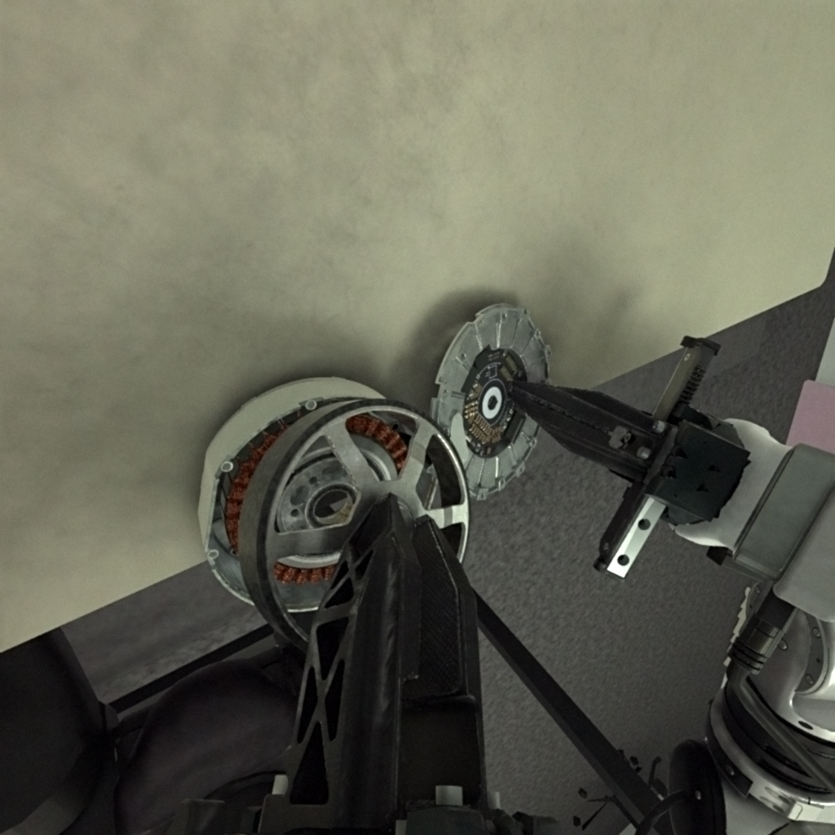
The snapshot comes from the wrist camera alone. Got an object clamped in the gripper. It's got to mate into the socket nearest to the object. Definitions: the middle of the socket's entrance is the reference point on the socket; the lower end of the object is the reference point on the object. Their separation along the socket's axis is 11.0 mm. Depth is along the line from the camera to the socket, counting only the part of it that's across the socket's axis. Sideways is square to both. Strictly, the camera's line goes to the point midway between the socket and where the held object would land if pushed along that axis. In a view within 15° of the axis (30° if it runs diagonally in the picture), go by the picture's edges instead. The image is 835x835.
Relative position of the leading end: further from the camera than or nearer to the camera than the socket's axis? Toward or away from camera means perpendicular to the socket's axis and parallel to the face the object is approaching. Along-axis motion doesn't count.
Nearer

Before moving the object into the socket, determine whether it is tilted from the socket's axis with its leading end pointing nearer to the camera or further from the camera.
Further

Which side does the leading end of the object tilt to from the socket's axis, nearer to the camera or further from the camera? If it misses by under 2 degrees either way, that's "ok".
Further

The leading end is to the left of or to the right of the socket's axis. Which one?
Right

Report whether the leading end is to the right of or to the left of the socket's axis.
Right

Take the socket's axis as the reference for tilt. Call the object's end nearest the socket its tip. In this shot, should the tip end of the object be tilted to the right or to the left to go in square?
It should be tilted to the right.

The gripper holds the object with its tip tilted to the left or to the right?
The tip is tilted to the left.

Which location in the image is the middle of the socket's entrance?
x=333, y=507

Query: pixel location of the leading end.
x=343, y=516

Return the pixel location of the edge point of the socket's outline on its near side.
x=324, y=494

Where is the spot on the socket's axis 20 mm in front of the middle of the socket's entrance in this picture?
x=351, y=536

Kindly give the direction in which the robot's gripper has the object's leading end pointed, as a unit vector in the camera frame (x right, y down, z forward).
[-0.65, 0.04, 0.76]

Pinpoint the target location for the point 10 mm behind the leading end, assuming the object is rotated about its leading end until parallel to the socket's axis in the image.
x=353, y=531

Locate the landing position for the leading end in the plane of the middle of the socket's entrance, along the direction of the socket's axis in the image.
x=333, y=501

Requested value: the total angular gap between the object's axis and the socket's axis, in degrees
25 degrees
